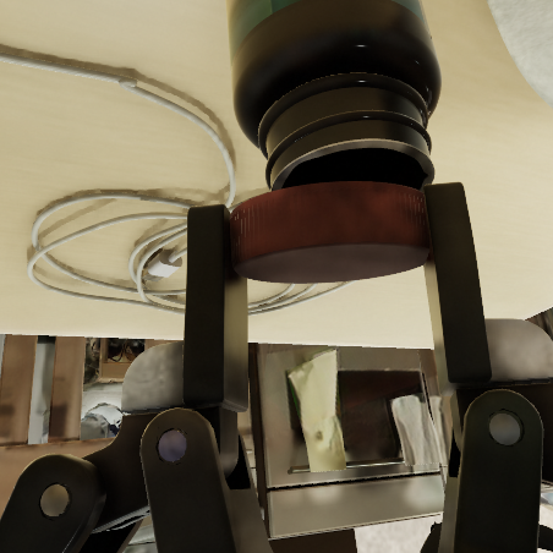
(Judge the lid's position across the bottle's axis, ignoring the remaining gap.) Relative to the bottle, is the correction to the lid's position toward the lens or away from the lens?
Away from the lens
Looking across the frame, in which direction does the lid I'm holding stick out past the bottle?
To the left.
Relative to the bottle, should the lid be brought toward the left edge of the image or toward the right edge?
It should be brought toward the right edge.
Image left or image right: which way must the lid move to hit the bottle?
Image right
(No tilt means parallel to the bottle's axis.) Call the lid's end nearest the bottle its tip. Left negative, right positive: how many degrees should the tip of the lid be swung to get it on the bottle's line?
-4°
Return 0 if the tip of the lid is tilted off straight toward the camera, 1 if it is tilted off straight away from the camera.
0
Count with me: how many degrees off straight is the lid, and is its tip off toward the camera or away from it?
12 degrees, toward the camera.
